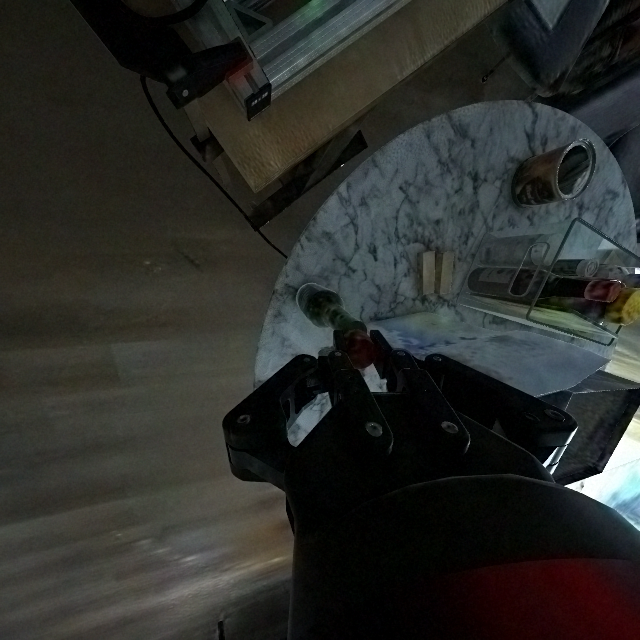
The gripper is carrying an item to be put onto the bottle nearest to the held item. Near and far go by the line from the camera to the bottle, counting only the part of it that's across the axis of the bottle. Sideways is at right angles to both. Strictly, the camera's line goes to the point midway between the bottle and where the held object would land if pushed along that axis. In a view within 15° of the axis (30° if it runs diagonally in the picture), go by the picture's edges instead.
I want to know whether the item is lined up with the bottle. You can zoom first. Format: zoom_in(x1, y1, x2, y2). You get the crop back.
zoom_in(290, 290, 390, 390)
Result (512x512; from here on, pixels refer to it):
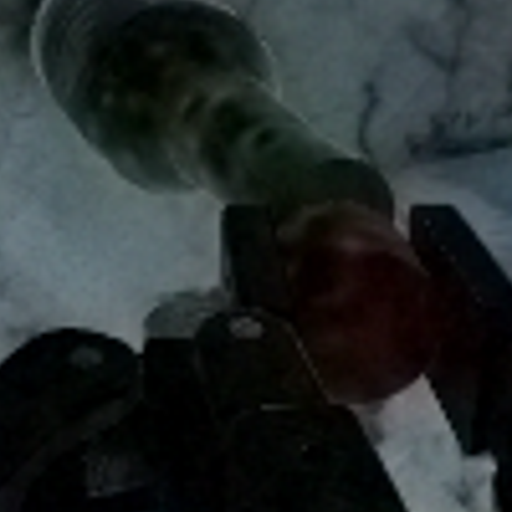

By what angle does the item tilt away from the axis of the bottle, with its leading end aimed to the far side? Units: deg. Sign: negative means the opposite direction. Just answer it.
8

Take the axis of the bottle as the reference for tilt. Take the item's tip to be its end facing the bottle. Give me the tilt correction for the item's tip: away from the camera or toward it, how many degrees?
Toward the camera, 8°

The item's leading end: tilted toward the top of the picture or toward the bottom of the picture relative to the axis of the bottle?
Up

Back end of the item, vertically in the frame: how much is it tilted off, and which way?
12°, down
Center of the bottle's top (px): (336, 219)
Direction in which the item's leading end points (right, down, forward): [-0.02, -0.34, 0.94]
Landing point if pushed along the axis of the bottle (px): (306, 249)
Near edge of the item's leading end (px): (278, 225)
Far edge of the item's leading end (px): (388, 322)
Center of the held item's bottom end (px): (334, 274)
